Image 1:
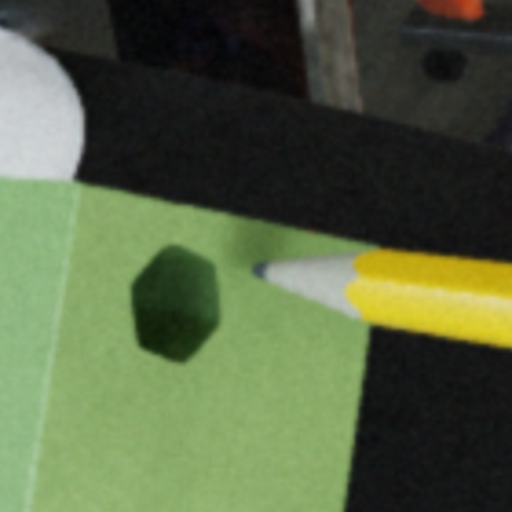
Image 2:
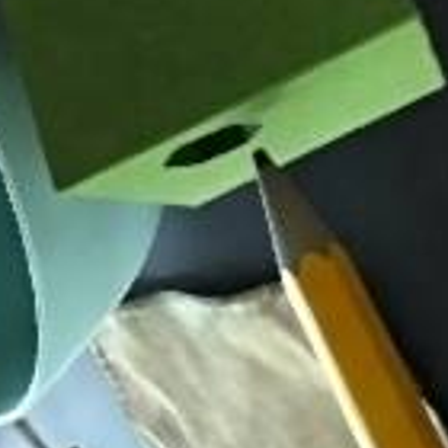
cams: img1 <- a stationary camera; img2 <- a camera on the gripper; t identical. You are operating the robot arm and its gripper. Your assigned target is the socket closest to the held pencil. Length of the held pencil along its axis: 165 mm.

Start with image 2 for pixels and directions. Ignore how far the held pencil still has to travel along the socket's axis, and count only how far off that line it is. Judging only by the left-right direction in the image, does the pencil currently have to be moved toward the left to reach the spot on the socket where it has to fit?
Yes
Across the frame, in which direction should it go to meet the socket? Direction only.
left
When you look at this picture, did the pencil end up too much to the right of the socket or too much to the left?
right
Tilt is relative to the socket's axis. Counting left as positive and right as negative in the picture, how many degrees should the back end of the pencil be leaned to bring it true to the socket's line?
5°
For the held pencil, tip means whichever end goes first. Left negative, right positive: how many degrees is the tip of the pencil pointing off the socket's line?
-5°
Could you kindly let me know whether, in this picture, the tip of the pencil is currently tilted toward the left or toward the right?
The tip is tilted toward the left.
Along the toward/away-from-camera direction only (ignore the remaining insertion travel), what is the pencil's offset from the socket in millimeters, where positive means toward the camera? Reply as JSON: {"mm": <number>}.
{"mm": 6.9}
